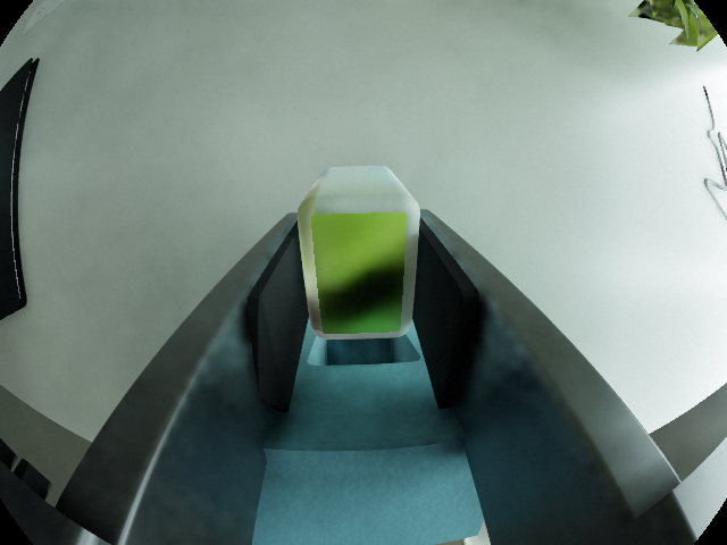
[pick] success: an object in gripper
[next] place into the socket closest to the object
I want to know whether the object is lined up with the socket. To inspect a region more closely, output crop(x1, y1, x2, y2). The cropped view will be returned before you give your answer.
crop(210, 90, 550, 430)
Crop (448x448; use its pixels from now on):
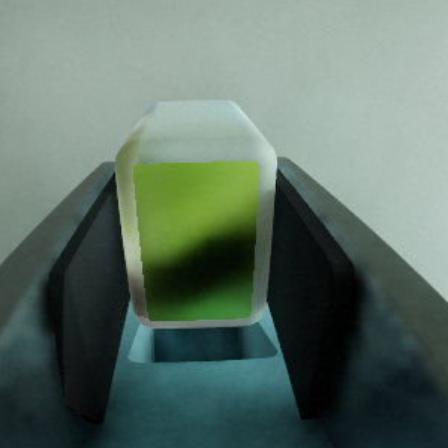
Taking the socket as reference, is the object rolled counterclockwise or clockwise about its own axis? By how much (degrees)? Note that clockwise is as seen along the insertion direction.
clockwise, 1°
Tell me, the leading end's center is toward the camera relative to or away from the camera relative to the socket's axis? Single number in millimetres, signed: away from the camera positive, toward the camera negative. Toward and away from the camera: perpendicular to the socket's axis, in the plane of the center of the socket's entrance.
-2
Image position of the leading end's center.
[197, 265]
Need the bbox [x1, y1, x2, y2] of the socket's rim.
[125, 296, 281, 362]
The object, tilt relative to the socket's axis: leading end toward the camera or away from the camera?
away
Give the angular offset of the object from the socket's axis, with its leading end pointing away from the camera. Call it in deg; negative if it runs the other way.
23
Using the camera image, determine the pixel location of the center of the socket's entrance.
[198, 321]
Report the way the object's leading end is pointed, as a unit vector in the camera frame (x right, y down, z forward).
[0.02, 0.88, 0.47]
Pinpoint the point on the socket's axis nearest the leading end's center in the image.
[197, 264]
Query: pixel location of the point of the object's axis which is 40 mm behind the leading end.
[194, 127]
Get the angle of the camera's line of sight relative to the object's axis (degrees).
58°
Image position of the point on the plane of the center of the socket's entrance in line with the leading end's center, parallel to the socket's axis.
[198, 323]
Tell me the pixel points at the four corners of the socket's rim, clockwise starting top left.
[149, 298], [241, 296], [281, 356], [125, 362]
